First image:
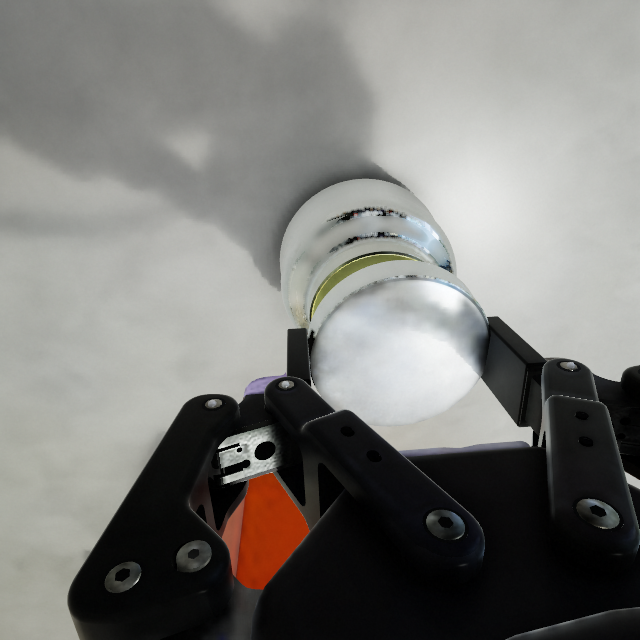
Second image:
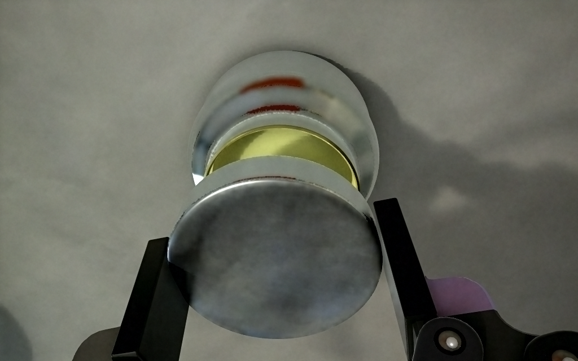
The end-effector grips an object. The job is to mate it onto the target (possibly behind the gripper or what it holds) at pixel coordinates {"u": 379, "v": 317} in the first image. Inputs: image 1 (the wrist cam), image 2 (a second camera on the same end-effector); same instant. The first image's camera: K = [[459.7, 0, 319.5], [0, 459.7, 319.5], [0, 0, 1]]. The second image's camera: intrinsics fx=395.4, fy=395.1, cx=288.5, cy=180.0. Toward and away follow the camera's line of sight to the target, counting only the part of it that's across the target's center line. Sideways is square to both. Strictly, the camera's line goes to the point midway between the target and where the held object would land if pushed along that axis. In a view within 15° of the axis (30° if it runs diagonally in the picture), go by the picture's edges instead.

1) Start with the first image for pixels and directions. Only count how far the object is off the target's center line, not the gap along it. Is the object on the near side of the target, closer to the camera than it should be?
Yes

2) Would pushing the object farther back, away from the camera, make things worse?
No

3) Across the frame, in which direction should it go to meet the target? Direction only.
left

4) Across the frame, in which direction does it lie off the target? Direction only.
right

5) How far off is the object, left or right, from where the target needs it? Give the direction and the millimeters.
2.3 mm right
